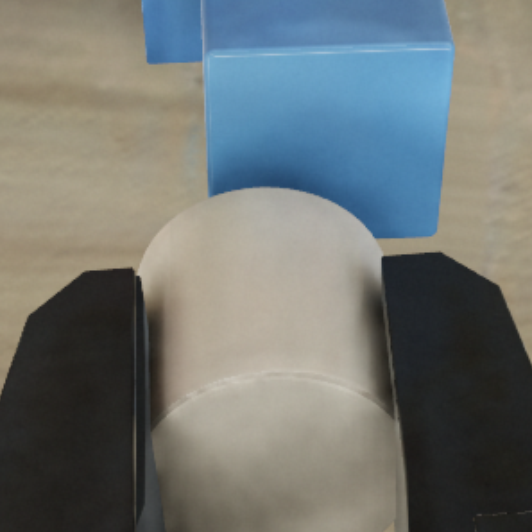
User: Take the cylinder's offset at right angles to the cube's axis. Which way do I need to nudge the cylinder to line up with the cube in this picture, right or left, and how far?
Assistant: Right, 8.8 mm
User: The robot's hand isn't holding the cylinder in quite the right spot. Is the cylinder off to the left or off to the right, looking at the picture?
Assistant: It's off to the left.
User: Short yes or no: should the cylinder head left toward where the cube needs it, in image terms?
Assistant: No
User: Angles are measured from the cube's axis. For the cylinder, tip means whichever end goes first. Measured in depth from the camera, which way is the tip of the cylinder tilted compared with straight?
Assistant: Away from the camera
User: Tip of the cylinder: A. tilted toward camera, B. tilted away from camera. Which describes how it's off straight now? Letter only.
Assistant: B
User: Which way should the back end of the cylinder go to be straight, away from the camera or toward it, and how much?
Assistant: Away from the camera, 5 degrees.
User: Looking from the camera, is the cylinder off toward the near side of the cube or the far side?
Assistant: Far side
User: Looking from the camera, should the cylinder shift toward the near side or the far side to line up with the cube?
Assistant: Near side
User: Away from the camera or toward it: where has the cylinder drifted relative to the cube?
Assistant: Away from it
